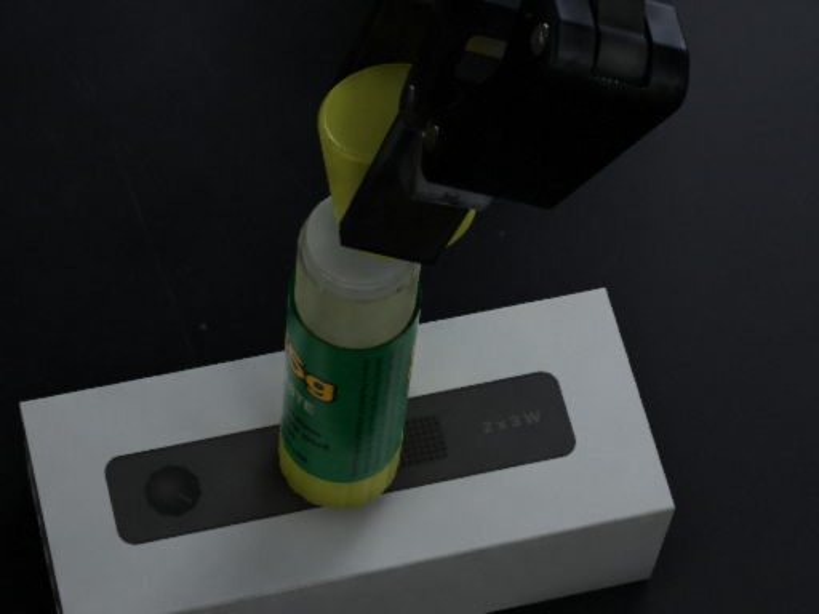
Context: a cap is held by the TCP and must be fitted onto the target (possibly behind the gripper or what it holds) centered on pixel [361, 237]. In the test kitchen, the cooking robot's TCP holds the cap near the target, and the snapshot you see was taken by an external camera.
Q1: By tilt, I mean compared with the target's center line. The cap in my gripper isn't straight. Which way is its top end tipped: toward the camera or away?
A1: Away from the camera.

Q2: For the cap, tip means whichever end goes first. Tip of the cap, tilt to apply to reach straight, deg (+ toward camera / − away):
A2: -13°

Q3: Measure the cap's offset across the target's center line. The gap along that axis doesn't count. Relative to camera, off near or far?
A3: Far

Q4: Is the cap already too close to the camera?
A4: No

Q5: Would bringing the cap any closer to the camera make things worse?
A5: No

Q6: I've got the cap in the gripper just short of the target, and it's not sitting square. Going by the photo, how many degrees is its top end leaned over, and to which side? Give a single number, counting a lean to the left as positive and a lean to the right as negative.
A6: 12°

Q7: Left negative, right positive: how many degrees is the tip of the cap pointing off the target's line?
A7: 12°

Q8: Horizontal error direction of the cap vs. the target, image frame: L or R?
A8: R

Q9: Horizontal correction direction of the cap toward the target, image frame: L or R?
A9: L
